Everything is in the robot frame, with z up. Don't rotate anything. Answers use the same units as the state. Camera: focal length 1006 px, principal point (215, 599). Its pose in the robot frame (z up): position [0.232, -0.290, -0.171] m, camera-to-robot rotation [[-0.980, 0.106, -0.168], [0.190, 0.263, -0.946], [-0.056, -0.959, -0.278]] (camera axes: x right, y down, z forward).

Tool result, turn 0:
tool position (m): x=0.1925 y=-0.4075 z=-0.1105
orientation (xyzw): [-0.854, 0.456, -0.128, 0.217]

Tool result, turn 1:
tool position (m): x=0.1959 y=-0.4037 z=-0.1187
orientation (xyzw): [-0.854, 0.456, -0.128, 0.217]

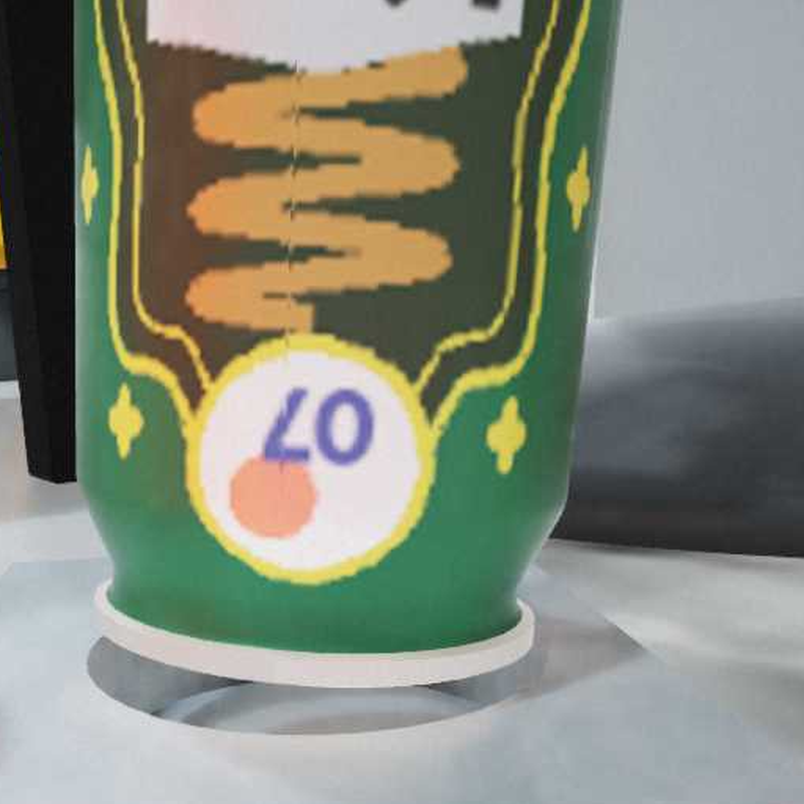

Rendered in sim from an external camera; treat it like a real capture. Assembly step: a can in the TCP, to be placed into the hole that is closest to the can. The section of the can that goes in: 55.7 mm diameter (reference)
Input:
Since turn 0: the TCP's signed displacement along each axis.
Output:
x=0.0034 y=0.0038 z=-0.0082
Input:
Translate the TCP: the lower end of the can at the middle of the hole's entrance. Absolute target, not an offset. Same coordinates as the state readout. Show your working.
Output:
Now at x=0.1959 y=-0.4037 z=-0.1187
Move by x=-0.0009 y=-0.0024 z=-0.0039
x: 0.1959 - 0.0009 = 0.1950
y: -0.4037 - 0.0024 = -0.4061
z: -0.1187 - 0.0039 = -0.1226
Answer: x=0.1950 y=-0.4061 z=-0.1226
